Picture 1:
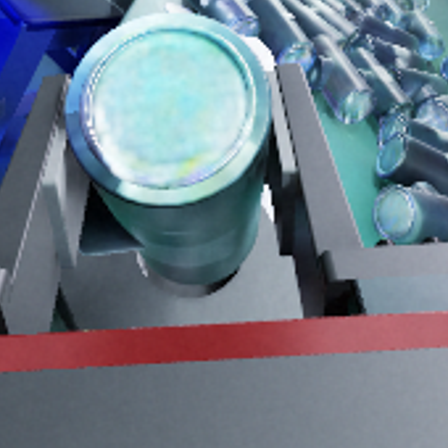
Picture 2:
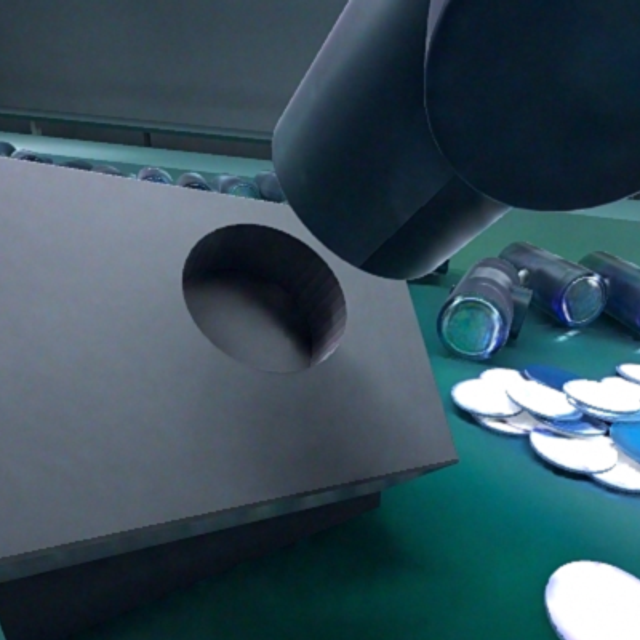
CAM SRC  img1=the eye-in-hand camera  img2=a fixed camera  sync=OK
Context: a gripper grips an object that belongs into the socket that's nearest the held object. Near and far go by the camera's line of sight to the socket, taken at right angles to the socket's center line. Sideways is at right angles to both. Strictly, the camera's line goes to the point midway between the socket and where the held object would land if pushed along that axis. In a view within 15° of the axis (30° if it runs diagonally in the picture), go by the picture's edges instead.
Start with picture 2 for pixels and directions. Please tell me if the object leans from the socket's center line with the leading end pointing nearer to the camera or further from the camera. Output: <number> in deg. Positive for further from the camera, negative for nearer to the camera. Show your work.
If it were straight, the object would be seen about 52° from end-on
It's seen about 54° from end-on
Its tail end leans 54 - 52 = 2° further from the camera, so its leading end points nearer to the camera
Final answer: -2
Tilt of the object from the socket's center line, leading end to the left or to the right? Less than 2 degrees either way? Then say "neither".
left
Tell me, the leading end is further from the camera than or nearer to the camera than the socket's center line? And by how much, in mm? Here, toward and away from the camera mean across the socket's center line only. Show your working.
Picture 2: leading end at [365, 194], socket at [272, 294]
Picture 1: leading end at [195, 217], socket at [191, 237]
Let g be the gap along the axis, d the offset away from picture 2's camera, and s the offset to the right in picture 2
s ≈ 3.6 mm
In picture 2 it looks 31.6 mm out along the axis: 0.59 g + 0.8 d - 0.02 s = 31.6
In picture 1 it looks 3.6 mm across the axis (right is positive): 0.87 d - 0.48 s = 3.6
Solving: g = 45.4 mm, d = 6.1 mm
Final answer: further, 6.1 mm
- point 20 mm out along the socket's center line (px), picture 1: [187, 224]
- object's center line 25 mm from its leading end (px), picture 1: [191, 199]
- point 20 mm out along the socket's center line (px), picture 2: [298, 257]
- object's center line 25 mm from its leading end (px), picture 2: [433, 117]
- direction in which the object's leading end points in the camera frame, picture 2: [-0.60, 0.39, 0.70]
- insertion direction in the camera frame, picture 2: [-0.55, 0.41, 0.73]
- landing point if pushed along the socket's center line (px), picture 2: [291, 288]
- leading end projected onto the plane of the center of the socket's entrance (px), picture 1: [203, 248]
